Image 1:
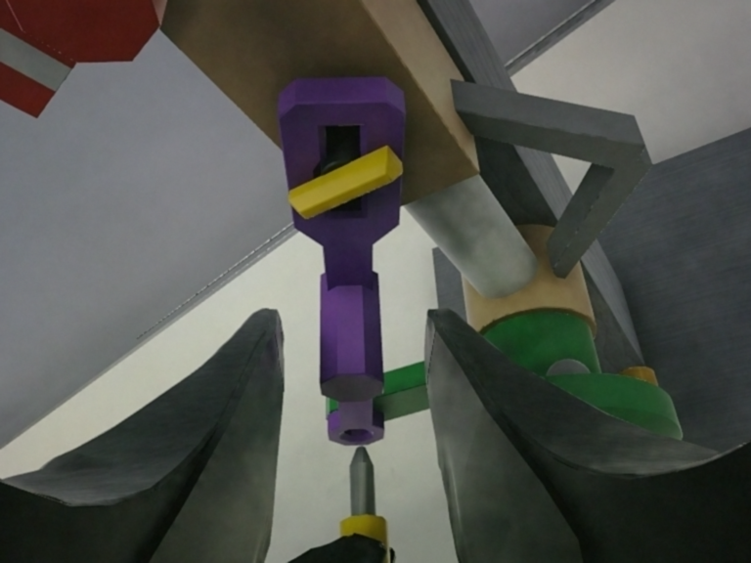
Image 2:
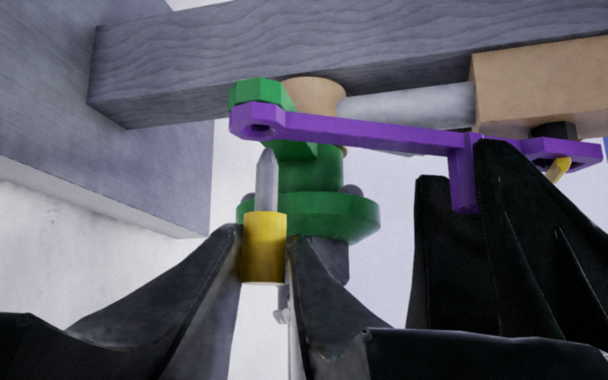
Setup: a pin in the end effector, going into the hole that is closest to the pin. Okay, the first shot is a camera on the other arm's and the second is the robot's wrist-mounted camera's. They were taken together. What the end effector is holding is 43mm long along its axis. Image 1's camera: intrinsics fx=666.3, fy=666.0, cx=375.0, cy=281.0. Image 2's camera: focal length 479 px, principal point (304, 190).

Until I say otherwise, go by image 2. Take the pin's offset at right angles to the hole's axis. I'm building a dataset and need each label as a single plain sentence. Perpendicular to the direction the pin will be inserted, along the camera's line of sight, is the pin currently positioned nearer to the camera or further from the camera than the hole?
It is positioned further from the camera.
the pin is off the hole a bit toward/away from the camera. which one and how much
away, 2 mm
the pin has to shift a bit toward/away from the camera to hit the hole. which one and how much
toward, 2 mm
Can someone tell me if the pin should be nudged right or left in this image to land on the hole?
It should be nudged left.
